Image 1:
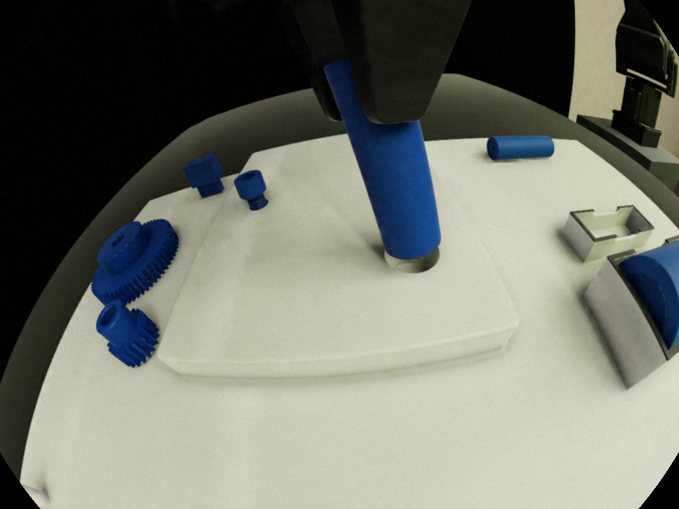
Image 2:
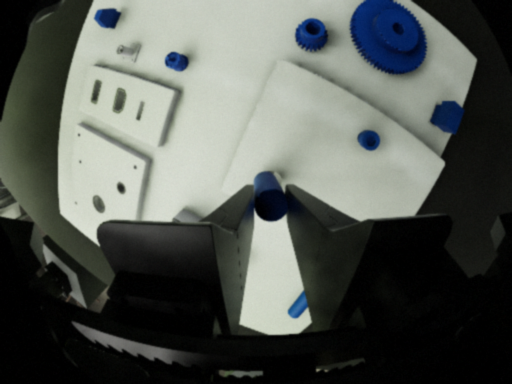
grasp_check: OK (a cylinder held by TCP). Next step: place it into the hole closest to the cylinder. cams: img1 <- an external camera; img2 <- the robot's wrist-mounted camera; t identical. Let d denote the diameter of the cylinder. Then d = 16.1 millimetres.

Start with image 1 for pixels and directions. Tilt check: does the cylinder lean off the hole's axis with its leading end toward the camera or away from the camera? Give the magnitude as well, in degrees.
Toward, 5 degrees
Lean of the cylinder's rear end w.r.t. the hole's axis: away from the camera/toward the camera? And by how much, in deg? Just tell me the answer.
Away, 5 degrees
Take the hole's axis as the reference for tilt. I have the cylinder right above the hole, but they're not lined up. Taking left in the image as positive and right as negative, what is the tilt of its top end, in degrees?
11°
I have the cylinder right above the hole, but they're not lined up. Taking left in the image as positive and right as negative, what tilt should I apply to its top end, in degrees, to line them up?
-11°
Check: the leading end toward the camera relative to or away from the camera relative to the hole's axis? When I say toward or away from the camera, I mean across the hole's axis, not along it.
Toward
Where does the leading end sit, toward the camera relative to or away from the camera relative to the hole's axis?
Toward
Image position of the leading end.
(412, 241)
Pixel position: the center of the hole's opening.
(412, 252)
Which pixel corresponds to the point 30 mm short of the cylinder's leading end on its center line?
(386, 136)
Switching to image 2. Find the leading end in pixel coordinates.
(265, 182)
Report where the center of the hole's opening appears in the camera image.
(270, 182)
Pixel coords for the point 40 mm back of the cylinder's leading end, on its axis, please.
(270, 200)
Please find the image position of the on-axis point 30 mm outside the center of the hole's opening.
(265, 198)
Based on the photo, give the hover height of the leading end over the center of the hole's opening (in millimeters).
7.5 mm
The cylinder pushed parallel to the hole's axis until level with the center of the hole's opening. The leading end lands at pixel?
(266, 179)
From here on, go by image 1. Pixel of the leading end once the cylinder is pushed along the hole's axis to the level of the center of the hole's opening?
(412, 260)
